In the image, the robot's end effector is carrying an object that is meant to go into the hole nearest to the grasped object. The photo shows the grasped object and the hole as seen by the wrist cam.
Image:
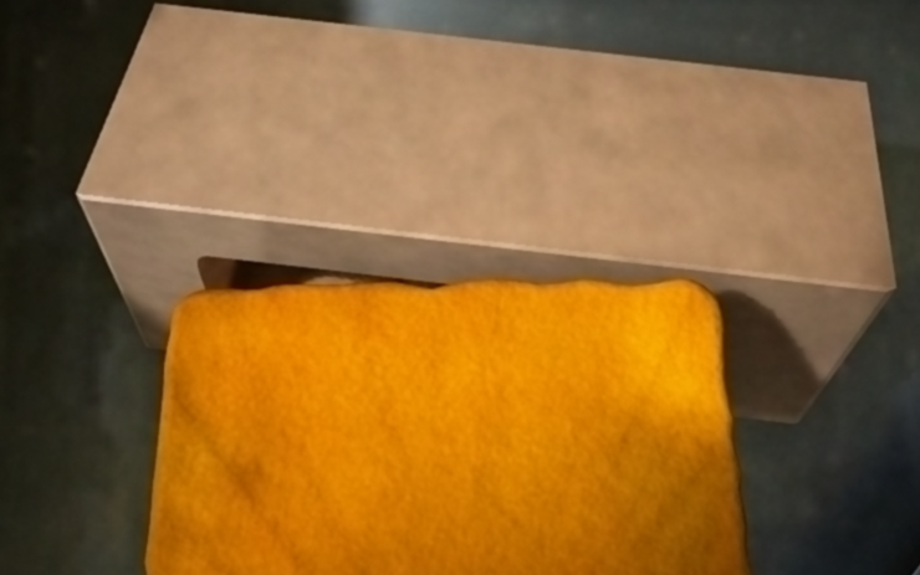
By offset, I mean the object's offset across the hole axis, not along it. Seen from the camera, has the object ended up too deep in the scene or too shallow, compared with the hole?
Too shallow
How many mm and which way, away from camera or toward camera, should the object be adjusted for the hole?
22.7 mm away from the camera.
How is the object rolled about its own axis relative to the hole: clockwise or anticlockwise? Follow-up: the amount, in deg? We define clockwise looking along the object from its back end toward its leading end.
1 degree clockwise
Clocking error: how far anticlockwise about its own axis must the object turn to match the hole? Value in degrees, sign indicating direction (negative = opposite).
+1
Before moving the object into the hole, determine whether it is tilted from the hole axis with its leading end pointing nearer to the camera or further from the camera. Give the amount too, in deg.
11 degrees nearer
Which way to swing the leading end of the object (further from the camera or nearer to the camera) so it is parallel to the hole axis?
Further
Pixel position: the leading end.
(448, 301)
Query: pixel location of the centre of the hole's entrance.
(427, 318)
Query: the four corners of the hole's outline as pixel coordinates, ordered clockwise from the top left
(193, 254), (664, 308), (638, 377), (217, 327)
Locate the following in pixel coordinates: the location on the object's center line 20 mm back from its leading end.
(450, 447)
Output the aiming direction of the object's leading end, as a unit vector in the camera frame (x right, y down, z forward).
[-0.03, -0.93, 0.36]
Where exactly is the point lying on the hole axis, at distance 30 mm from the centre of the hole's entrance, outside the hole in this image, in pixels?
(399, 495)
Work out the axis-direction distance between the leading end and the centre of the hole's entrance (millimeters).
10.5
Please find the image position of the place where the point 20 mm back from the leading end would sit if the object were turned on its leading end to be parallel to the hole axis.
(428, 435)
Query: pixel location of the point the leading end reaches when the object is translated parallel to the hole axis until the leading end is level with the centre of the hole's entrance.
(457, 238)
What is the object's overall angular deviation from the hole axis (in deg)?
14
